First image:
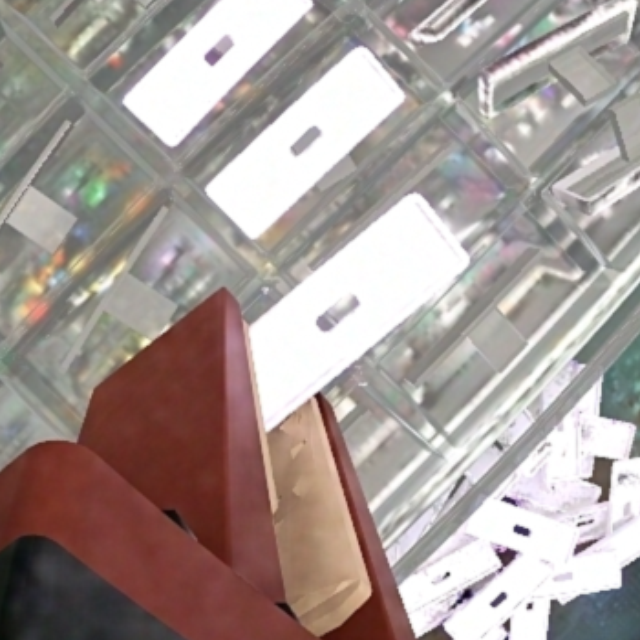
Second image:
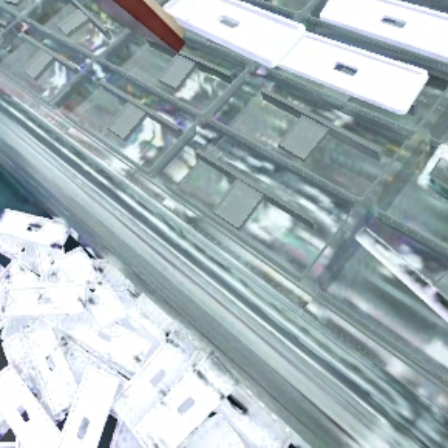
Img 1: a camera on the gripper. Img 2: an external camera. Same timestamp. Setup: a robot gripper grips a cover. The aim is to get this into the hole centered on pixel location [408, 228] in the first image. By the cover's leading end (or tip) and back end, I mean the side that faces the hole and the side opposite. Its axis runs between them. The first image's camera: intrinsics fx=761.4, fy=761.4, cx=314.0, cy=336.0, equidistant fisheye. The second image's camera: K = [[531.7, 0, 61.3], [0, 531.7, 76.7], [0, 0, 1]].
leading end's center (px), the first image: [336, 311]
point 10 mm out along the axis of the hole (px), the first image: [421, 223]
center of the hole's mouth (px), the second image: [302, 124]
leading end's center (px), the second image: [229, 25]
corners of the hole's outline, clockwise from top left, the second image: [256, 67], [411, 134], [361, 198], [209, 116]
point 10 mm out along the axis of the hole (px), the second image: [301, 99]
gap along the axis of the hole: 25 mm
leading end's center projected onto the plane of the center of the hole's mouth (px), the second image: [238, 89]
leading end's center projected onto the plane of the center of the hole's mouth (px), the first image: [320, 307]

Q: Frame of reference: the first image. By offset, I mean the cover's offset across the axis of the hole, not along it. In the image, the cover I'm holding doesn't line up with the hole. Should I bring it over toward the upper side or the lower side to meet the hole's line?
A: upper

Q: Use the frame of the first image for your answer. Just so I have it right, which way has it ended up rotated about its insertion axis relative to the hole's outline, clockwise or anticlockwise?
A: Clockwise

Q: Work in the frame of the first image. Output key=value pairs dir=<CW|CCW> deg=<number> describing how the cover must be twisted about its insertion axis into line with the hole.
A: dir=CCW deg=5

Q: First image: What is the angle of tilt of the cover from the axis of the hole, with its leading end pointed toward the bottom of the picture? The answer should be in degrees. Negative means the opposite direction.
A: -6

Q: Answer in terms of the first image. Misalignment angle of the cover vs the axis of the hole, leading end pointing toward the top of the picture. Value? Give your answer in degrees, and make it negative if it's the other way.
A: 6
